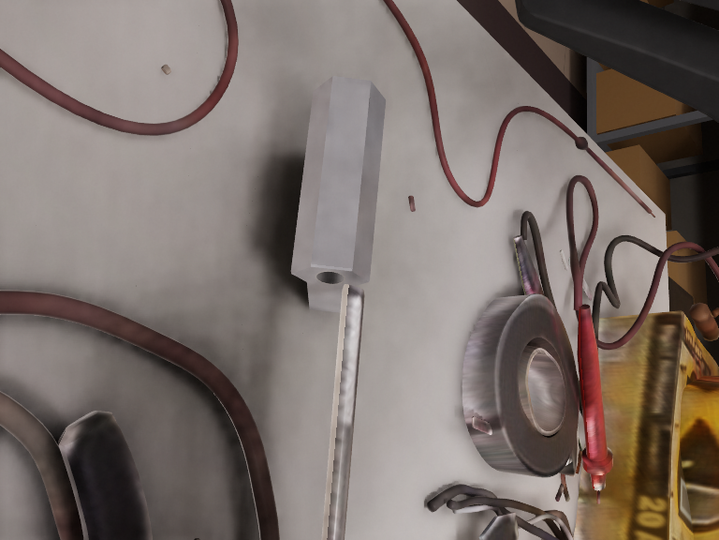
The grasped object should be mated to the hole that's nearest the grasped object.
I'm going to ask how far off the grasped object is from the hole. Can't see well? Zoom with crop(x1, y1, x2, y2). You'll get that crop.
crop(240, 250, 480, 490)
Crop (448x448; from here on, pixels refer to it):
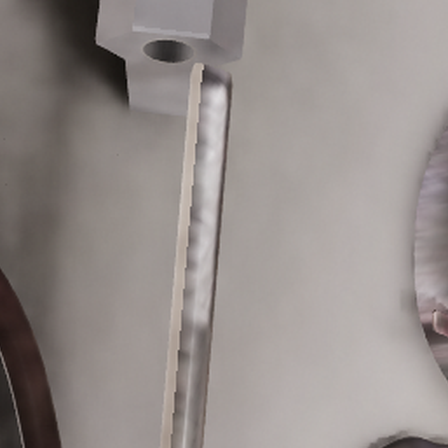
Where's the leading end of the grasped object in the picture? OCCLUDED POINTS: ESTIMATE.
[211, 63]
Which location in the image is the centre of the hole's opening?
[168, 51]
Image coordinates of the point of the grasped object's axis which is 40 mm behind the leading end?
[186, 369]
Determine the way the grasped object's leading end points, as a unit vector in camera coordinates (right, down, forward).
[0.08, -0.98, 0.19]
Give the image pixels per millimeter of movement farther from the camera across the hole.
1.9
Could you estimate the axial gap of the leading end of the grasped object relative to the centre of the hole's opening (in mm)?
1.6 mm
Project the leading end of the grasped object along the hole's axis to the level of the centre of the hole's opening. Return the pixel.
[213, 51]
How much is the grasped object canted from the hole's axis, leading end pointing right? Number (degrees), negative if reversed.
-1
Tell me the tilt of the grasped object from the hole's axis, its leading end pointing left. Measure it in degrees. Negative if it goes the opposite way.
1
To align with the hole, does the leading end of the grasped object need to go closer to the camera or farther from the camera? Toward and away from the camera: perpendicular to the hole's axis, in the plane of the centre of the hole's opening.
farther
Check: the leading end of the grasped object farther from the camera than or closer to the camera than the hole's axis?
closer
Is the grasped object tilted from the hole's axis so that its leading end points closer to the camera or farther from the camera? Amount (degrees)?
closer, 5°
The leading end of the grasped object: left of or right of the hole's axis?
right
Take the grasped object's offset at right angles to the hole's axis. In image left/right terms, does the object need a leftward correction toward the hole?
Yes
